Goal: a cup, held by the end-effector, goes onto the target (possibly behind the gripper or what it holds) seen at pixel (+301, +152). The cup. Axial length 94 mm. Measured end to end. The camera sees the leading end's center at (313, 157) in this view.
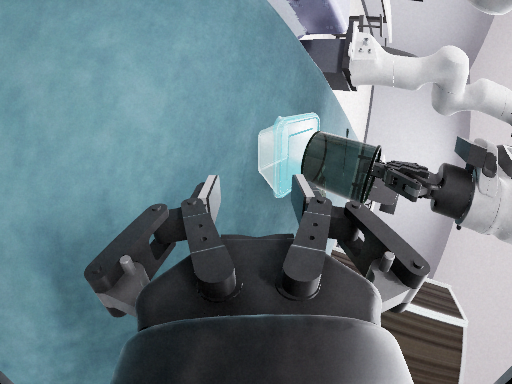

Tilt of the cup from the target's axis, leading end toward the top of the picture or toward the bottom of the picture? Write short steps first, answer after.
Leading end at (313, 157)
50 mm back along its center line: (344, 167)
If it were straight, that would be at (345, 164)
The difference has a component of 2.6 px toward the bottom of the picture
At about 0.7 px/mm, that's 2.6 / 0.7 = 3.7 mm
Its back end leans asin(3.7 / 50) = 4° that way, so its leading end points toward the top of the picture
So: Up

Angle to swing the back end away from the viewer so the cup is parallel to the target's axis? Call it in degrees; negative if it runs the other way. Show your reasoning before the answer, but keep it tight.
If it were straight, the cup would be seen about 70° from end-on
It's seen about 69° from end-on
Its back end leans 70 - 69 = 1° toward the viewer, so its leading end points away from the viewer
So: 1

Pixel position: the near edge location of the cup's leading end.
(302, 155)

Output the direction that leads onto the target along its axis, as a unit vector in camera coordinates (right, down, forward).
[-0.80, -0.26, 0.54]

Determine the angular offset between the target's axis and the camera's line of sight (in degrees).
67°

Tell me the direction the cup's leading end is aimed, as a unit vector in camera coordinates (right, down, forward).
[-0.78, -0.33, 0.53]

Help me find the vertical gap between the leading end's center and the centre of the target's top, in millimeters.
21.8 mm

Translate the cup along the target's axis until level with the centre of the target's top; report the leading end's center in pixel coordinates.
(301, 155)
